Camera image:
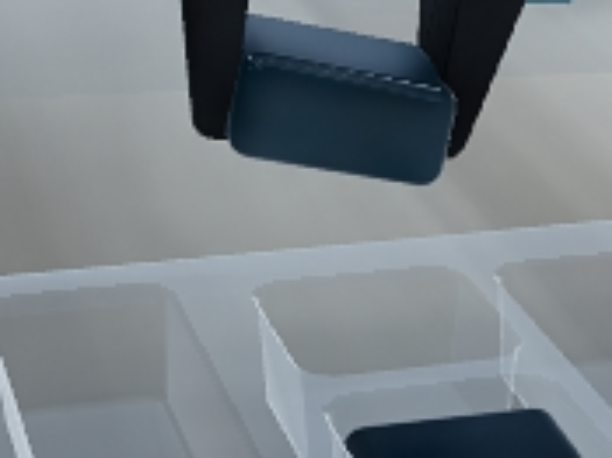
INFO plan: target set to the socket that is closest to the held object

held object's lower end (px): (322,147)
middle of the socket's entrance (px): (384,317)
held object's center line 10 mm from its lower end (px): (342,47)
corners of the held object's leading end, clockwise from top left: (211,103), (407,137), (440,195), (226,159)
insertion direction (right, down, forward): [-0.05, 0.89, 0.46]
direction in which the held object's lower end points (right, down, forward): [-0.23, 0.90, 0.36]
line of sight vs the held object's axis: 76 deg
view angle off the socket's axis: 66 deg
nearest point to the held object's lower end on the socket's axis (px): (386,162)

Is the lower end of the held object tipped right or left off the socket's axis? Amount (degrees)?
left, 11 deg

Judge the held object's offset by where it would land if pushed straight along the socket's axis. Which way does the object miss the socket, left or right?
left

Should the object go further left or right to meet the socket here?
right

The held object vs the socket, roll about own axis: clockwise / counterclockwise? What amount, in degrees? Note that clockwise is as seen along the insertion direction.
clockwise, 9 deg

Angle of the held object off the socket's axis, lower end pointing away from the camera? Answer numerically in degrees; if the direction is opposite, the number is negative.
-5

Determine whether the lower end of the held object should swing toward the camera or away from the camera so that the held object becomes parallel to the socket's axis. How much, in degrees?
away, 5 deg

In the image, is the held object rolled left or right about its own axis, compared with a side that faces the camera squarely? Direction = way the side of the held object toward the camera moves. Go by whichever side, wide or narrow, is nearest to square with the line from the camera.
right

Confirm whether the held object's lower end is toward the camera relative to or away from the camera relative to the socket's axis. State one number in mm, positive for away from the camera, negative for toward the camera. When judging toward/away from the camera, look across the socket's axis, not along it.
3.9
